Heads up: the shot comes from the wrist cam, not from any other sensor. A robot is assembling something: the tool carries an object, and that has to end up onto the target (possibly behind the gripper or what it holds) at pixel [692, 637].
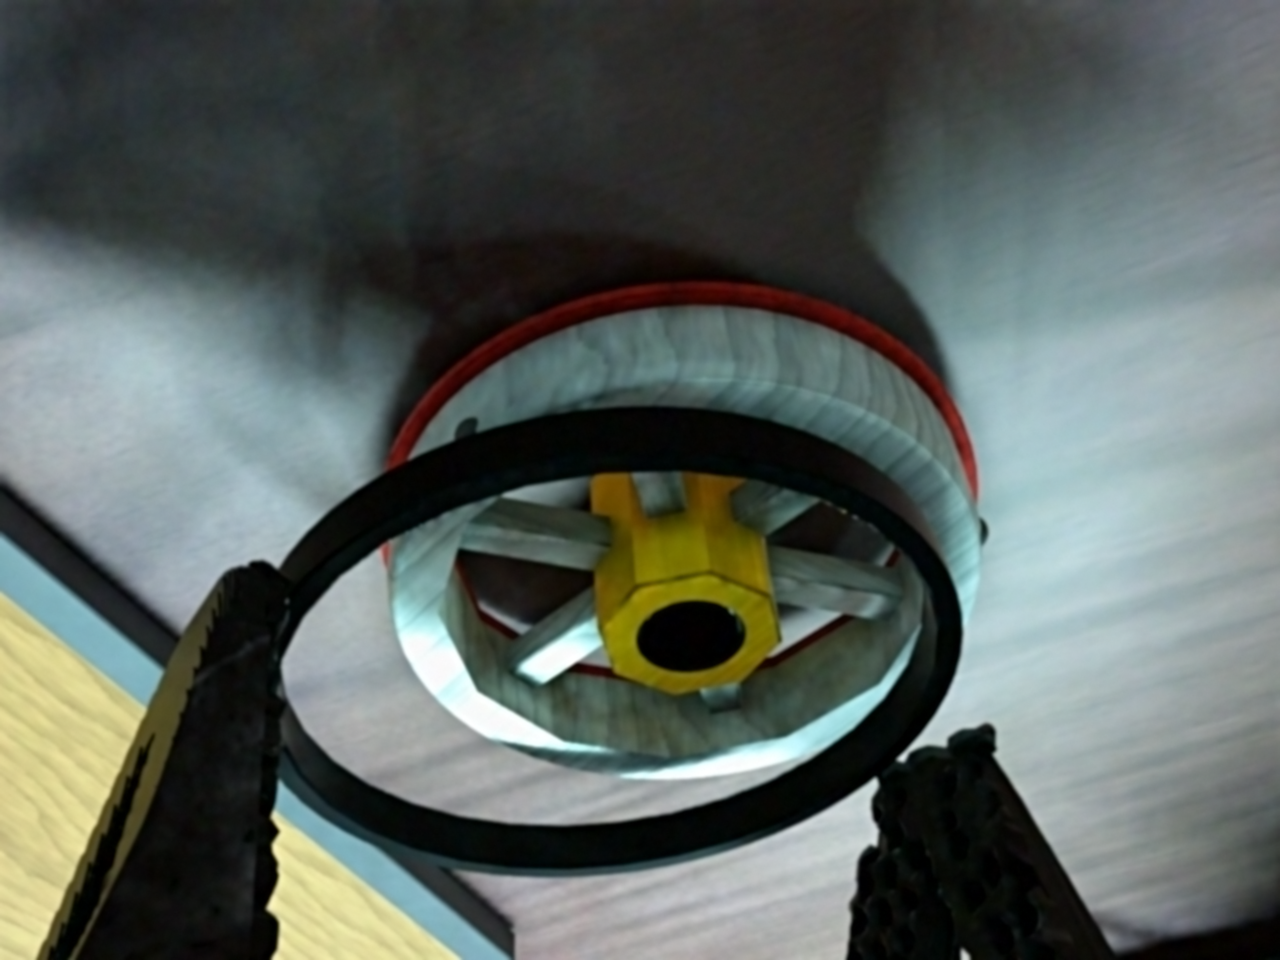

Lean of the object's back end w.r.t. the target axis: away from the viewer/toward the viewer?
away
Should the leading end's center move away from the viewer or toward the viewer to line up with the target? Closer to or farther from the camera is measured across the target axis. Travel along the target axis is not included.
away
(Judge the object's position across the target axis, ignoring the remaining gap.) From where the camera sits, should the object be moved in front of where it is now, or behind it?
behind
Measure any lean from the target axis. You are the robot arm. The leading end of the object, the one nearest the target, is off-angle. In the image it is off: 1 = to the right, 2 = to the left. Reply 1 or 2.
2
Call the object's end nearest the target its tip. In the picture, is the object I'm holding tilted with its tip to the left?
Yes
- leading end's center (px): (608, 657)
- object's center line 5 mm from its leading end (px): (613, 696)
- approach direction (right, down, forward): [-0.05, -0.68, 0.74]
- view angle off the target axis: 50°
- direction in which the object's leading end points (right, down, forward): [-0.12, -0.71, 0.69]
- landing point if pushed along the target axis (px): (607, 629)
